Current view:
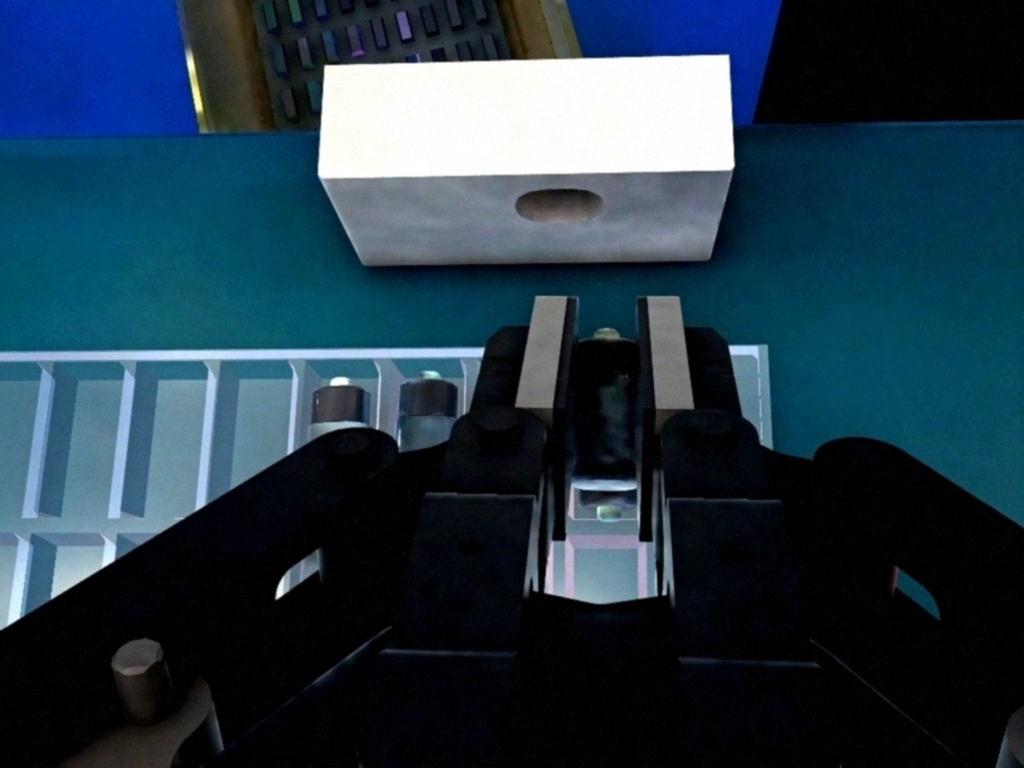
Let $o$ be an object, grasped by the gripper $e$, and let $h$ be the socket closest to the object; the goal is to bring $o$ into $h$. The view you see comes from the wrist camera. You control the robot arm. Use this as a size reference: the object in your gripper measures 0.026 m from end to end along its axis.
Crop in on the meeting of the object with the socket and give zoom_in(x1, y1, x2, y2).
zoom_in(390, 40, 860, 510)
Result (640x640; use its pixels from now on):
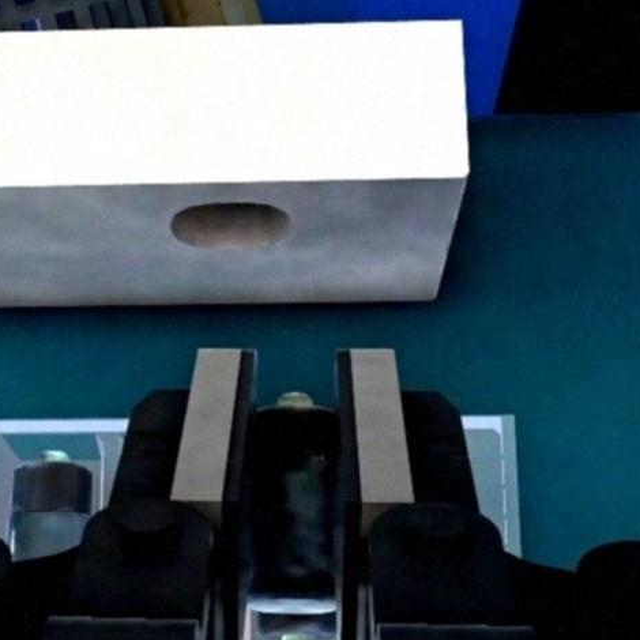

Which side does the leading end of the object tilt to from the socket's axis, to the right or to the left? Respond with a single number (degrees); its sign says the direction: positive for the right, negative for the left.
+1

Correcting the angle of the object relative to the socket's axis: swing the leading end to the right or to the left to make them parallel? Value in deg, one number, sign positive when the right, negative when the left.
-1

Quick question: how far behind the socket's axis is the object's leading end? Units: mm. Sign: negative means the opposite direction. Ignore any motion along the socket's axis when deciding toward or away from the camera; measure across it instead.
-4.2
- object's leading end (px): x=294, y=397
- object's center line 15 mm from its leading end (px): x=293, y=513
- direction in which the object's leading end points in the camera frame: [0.03, -0.96, 0.28]

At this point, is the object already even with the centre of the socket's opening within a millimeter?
no
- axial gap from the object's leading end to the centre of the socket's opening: 25.2 mm
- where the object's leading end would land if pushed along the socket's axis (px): x=292, y=211
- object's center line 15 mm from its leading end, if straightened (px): x=296, y=513
